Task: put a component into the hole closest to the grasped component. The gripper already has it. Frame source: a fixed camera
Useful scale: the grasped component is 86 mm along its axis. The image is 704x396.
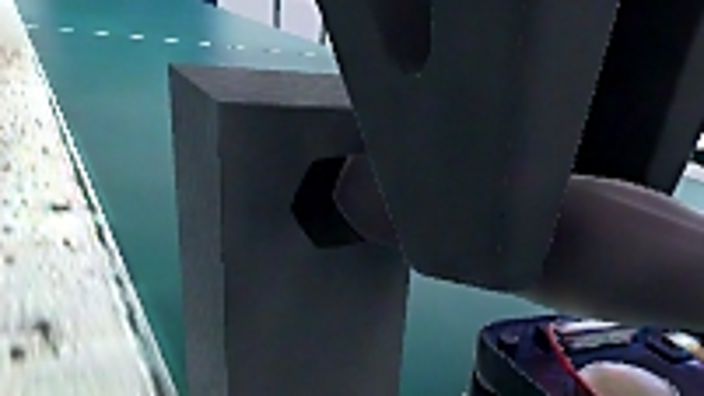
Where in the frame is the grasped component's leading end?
x=366, y=190
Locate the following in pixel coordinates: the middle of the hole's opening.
x=339, y=203
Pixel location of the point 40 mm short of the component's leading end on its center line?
x=604, y=251
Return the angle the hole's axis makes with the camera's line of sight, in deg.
27 degrees
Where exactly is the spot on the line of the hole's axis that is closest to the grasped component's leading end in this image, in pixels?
x=343, y=206
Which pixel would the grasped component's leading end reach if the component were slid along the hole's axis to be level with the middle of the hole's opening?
x=361, y=187
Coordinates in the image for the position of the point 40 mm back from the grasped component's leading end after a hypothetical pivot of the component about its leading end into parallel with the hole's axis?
x=583, y=343
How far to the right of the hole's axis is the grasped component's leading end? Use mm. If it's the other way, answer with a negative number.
2.9
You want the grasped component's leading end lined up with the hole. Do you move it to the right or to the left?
Left
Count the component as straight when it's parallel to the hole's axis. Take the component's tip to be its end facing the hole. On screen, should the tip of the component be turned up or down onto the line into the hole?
up
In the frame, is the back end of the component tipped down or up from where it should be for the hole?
up
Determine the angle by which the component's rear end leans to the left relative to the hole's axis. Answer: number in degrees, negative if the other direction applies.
-2
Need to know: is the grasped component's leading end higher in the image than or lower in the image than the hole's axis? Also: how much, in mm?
Higher, 1.3 mm
